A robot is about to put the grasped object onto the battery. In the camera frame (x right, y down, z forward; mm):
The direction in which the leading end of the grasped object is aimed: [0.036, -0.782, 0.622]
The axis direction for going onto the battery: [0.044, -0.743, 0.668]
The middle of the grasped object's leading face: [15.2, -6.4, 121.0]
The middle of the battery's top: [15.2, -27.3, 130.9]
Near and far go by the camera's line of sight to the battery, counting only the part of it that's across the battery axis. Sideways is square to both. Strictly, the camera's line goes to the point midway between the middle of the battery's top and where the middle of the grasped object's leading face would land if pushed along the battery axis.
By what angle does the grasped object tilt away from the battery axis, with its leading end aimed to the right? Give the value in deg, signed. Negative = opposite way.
0
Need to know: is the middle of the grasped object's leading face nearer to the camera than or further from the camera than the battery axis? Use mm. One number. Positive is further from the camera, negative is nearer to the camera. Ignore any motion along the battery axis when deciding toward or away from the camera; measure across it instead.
+7
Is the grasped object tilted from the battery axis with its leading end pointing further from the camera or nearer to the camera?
nearer
